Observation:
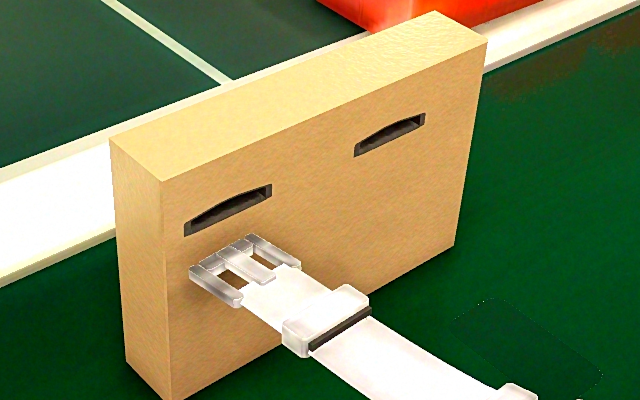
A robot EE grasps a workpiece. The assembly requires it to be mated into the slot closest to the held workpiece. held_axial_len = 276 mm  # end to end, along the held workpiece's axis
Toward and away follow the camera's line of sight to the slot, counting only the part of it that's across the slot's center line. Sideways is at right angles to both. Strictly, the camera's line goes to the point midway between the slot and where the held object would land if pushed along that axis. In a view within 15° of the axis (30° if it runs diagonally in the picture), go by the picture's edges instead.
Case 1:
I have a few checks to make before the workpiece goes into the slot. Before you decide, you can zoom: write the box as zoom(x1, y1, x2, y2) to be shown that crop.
zoom(50, 40, 410, 400)
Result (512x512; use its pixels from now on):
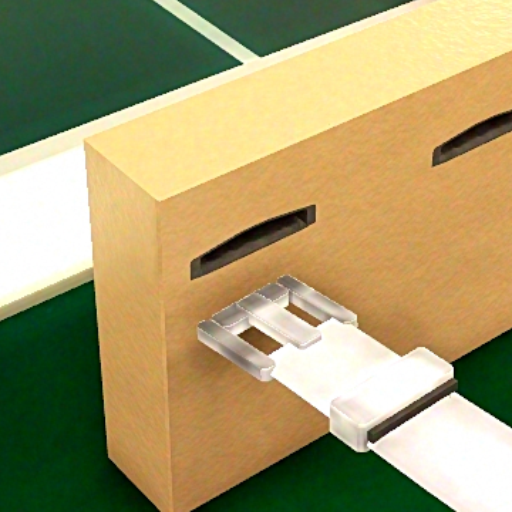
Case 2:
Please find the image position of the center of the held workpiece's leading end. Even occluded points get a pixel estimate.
(240, 300)
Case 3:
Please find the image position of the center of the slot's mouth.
(254, 238)
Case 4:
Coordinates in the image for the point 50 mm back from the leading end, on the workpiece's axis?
(452, 445)
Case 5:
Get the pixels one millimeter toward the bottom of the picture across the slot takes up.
6.0
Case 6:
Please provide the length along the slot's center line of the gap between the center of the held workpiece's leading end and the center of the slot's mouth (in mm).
3.5 mm
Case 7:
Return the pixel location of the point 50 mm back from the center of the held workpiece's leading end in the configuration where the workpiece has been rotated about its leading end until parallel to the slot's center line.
(445, 475)
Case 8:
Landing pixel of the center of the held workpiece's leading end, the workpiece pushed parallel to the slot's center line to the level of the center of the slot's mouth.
(228, 290)
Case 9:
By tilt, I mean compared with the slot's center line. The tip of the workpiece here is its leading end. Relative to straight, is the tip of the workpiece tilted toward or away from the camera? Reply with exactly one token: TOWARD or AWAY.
AWAY
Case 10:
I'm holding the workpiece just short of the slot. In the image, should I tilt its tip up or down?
Up
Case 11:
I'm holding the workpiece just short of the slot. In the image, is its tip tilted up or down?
Down
